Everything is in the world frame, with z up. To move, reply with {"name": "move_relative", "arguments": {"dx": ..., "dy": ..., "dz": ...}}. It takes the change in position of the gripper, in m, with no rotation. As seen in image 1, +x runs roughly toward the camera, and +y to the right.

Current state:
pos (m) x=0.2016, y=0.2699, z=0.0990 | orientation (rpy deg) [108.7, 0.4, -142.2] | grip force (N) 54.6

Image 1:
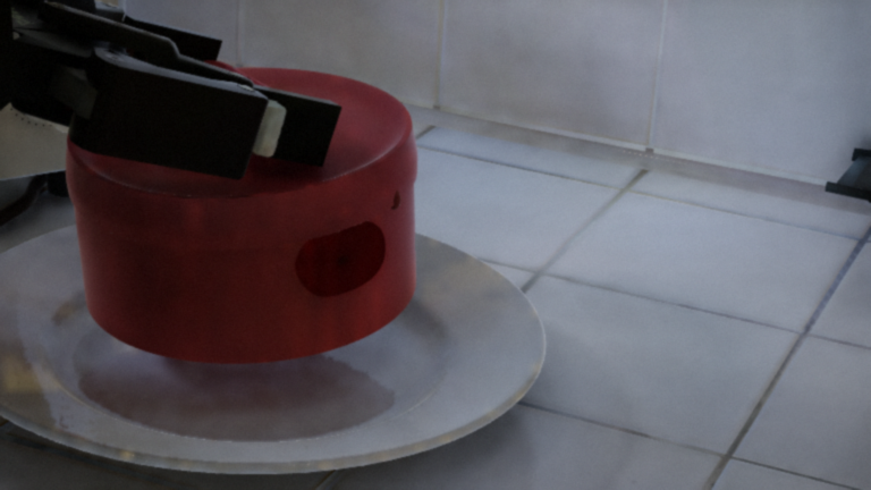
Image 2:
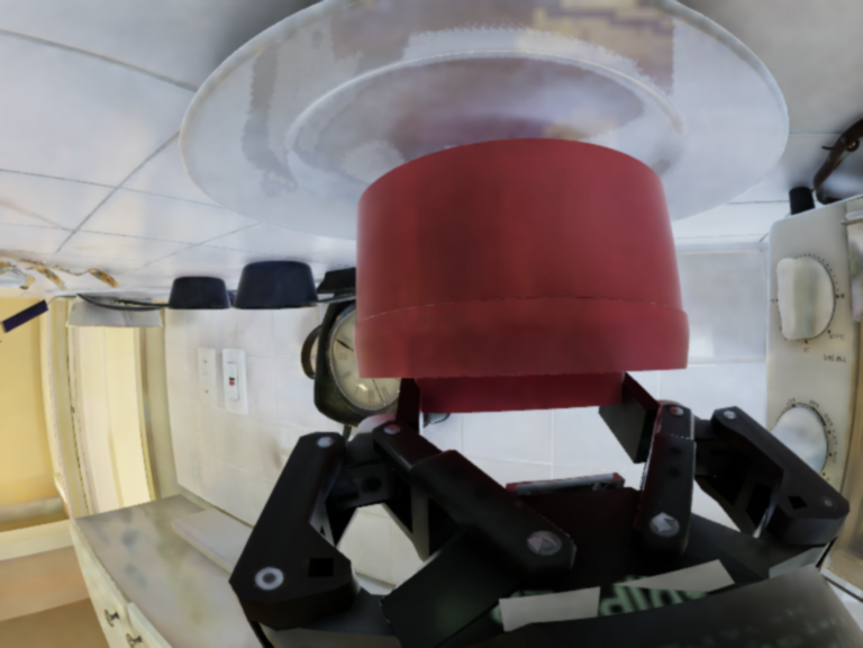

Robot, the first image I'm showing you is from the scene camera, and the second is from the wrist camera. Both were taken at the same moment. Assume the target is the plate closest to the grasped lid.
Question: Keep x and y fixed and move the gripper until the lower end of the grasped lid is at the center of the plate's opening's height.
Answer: {"name": "move_relative", "arguments": {"dx": 0.0000, "dy": 0.0000, "dz": -0.0074}}
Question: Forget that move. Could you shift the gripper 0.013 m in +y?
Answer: {"name": "move_relative", "arguments": {"dx": 0.0000, "dy": 0.0130, "dz": 0.0000}}
